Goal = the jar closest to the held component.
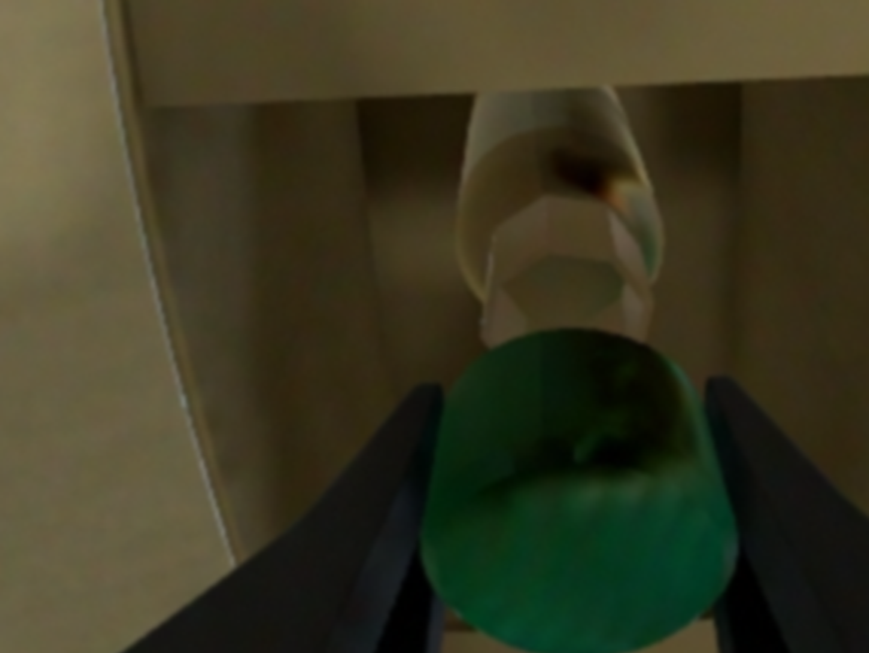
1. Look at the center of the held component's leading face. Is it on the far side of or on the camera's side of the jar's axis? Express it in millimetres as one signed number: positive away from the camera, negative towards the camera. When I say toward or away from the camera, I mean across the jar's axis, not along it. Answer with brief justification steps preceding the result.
Leading end at (573, 440), jar at (567, 322)
Gap along the axis ≈ 33.0 mm
Pushed straight on, it lands at (565, 304)
Its miss has a component of 18.3 px towards the camera
Scale that way ≈ 5.65 px/mm
Offset = 18.3 / 5.65 = 3.2 mm
Answer: -3.2
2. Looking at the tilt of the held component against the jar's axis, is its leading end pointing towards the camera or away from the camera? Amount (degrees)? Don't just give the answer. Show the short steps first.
If it were straight, the held component would be seen about 39° from end-on
It's seen about 35° from end-on
Its rear end leans 39 - 35 = 4° towards the camera, so its leading end points away from the camera
Answer: away, 4 degrees
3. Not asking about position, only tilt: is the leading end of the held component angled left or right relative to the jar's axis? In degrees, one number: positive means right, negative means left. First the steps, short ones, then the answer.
Leading end at (573, 440)
20 mm back along its center line: (575, 551)
If it were straight, that would be at (581, 558)
The difference has a component of 4.7 px left
At about 9.94 px/mm, that's 4.7 / 9.94 = 0.5 mm
Its rear end leans asin(0.5 / 20) = 1° that way, so its leading end points right
Answer: +1
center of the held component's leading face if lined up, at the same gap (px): (576, 460)
